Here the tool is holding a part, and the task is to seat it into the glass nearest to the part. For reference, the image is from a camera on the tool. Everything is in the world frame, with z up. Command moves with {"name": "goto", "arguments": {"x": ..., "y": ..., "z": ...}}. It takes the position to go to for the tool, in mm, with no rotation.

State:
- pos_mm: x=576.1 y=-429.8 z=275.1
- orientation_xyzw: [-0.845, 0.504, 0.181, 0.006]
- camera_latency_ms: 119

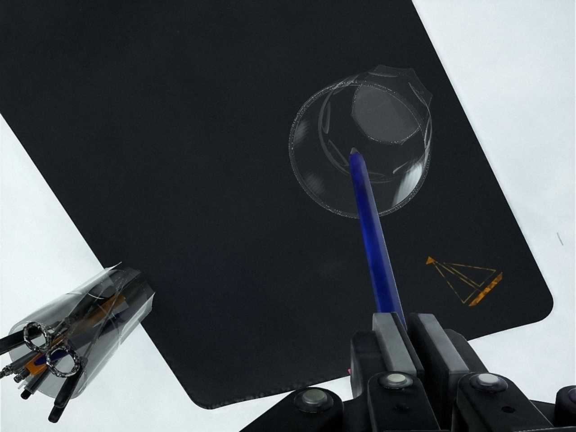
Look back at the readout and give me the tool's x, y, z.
x=576.1 y=-429.8 z=275.1

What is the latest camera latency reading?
119 ms

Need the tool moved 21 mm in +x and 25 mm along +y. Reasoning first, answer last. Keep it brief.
Now at x=576.1 y=-429.8 z=275.1
Move by x=21.0 y=25.0 z=0.0
x: 576.1 + 21.0 = 597.1
y: -429.8 + 25.0 = -404.8
z: 275.1 + 0.0 = 275.1
So: {"name": "goto", "arguments": {"x": 597.1, "y": -404.8, "z": 275.1}}
